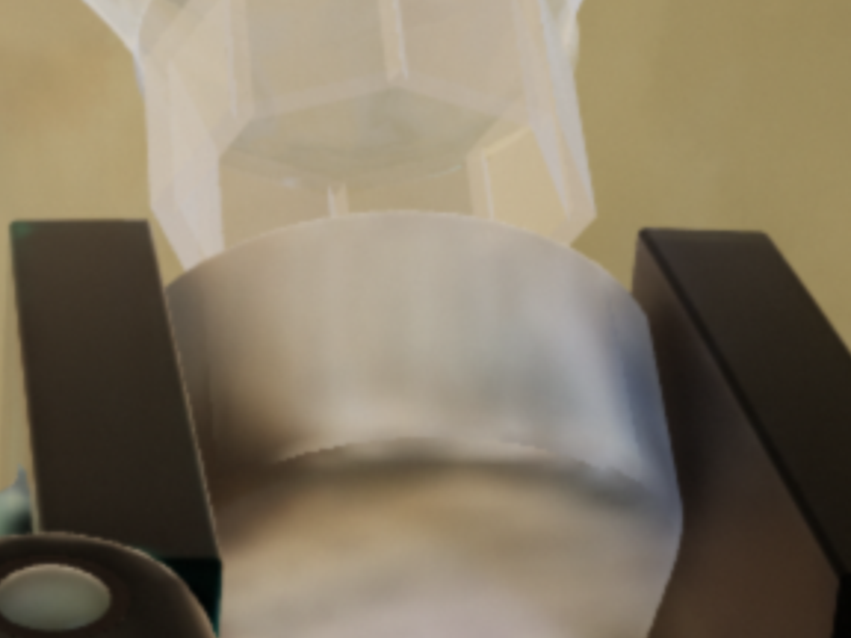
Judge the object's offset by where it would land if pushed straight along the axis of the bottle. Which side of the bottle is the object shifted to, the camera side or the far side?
The far side, 4.4 mm.

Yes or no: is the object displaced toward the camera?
No
